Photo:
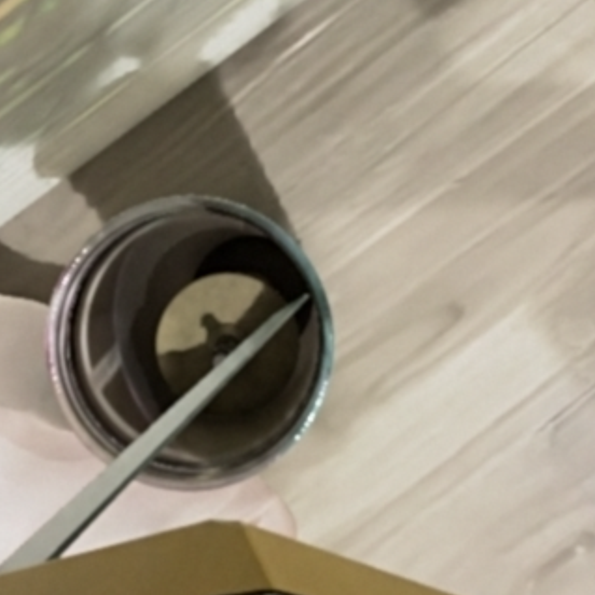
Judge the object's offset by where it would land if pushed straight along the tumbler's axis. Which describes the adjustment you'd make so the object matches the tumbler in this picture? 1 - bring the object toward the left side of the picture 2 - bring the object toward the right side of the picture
1

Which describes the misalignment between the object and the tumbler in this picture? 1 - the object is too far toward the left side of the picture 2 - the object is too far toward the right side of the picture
2

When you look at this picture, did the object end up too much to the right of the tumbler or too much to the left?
right

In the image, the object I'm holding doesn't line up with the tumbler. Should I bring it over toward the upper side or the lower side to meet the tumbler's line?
lower

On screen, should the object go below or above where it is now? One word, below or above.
below
